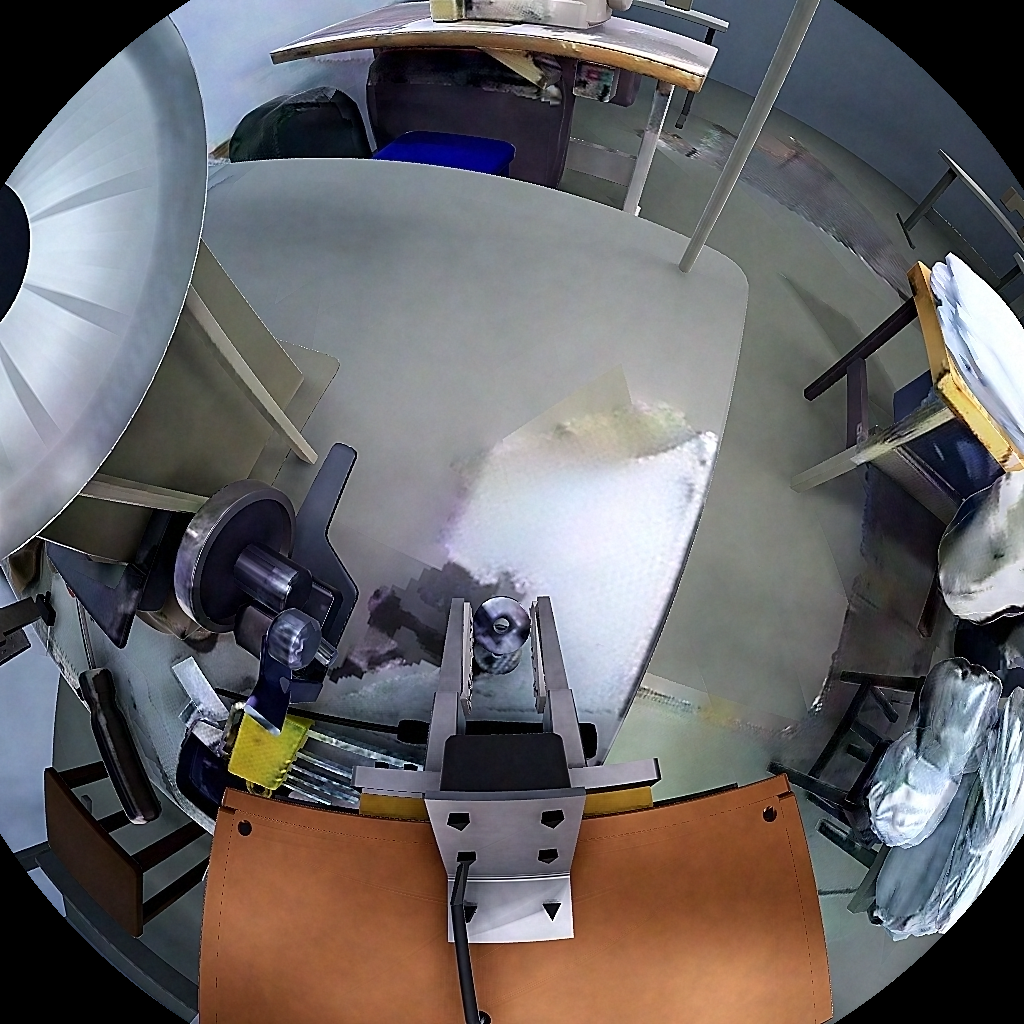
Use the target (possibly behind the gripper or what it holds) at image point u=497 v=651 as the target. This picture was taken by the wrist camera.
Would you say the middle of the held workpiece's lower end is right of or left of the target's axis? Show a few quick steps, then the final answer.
Leading end at (501, 623), target at (497, 651)
Gap along the axis ≈ 23.2 mm
Pushed straight on, it lands at (501, 621)
Its miss has a component of 3.5 px right
Scale that way ≈ 2.21 px/mm
Offset = 3.5 / 2.21 = 1.6 mm
=> Right
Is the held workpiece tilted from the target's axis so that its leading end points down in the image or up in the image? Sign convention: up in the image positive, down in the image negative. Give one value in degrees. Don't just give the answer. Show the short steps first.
Leading end at (501, 623)
10 mm back along its center line: (501, 626)
If it were straight, that would be at (501, 624)
The difference has a component of 2.4 px down in the image
At about 2.64 px/mm, that's 2.4 / 2.64 = 0.9 mm
Its rear end leans asin(0.9 / 10) = 5° that way, so its leading end points up in the image
=> 5
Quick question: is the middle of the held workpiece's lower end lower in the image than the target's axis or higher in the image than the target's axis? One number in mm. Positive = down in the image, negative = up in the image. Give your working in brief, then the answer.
Leading end at (501, 623), target at (497, 651)
Gap along the axis ≈ 23.2 mm
Pushed straight on, it lands at (501, 621)
Its miss has a component of 30.5 px up in the image
Scale that way ≈ 2.18 px/mm
Offset = 30.5 / 2.18 = 14.0 mm
=> -14.0
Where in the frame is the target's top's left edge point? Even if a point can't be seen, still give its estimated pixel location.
(473, 651)
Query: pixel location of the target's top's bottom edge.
(497, 675)
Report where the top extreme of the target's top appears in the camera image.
(497, 627)
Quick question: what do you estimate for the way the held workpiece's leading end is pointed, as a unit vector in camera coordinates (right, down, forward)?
[-0.03, 0.14, 0.99]
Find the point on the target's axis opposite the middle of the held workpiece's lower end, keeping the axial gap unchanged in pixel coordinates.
(497, 657)
